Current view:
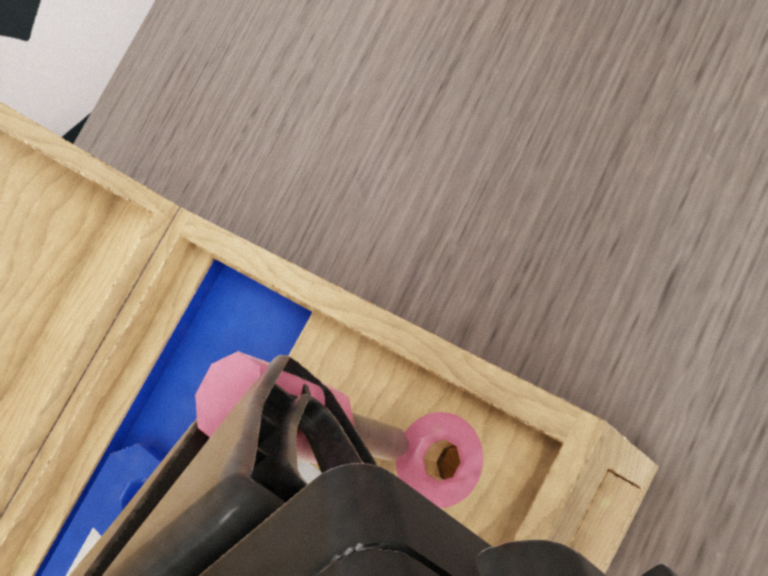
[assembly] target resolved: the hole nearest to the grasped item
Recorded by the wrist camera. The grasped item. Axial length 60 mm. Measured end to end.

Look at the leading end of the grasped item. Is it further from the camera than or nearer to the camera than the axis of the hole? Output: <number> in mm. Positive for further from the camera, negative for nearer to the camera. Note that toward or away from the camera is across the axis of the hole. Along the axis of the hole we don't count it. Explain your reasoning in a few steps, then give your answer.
Leading end at (400, 445), hole at (438, 459)
Gap along the axis ≈ 1.4 mm
Pushed straight in, it lands at (402, 446)
Its miss has a component of 37.7 px further from the camera
Scale that way ≈ 3.85 px/mm
Offset = 37.7 / 3.85 = 9.8 mm
So: 9.8

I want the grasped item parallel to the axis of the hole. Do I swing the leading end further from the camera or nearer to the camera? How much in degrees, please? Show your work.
If it were straight, the grasped item would be seen about 27° from end-on
It's seen about 31° from end-on
Its rear end leans 31 - 27 = 4° further from the camera, so its leading end points nearer to the camera
So: 4 degrees further

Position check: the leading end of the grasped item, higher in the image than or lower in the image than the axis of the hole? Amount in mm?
0.3 mm higher

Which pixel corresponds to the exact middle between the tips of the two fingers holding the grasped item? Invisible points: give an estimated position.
(280, 402)

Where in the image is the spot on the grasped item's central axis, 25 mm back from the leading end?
(341, 428)

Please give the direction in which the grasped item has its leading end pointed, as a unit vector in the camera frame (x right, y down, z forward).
[0.51, 0.31, 0.80]

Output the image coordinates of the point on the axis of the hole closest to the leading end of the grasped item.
(435, 458)

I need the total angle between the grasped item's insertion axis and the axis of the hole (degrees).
4
